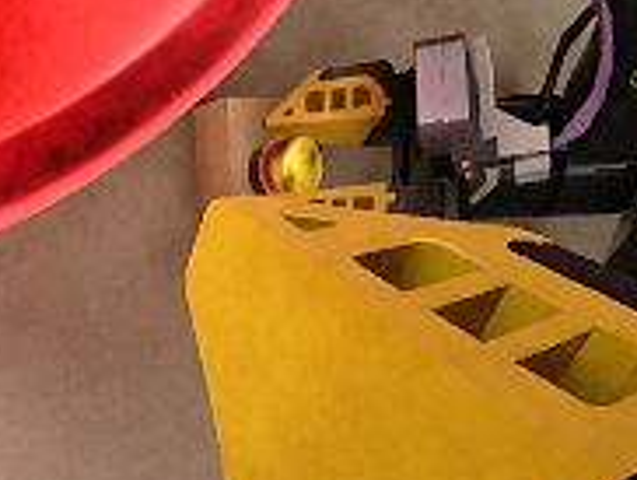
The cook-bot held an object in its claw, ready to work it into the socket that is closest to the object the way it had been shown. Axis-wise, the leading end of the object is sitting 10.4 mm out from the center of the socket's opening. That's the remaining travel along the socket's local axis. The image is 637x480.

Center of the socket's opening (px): (272, 172)
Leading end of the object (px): (280, 169)
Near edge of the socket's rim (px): (248, 178)
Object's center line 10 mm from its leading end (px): (294, 166)
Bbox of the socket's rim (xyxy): [247, 141, 296, 203]
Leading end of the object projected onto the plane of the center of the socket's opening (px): (268, 172)
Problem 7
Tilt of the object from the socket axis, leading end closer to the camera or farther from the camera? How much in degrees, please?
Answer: 9° closer
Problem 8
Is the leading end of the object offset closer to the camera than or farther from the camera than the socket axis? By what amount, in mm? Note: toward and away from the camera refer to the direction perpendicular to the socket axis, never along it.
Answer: Unclear from this view: somewhere between 11.0 mm closer and 1.0 mm closer. I'd look again from closer, or from another side.
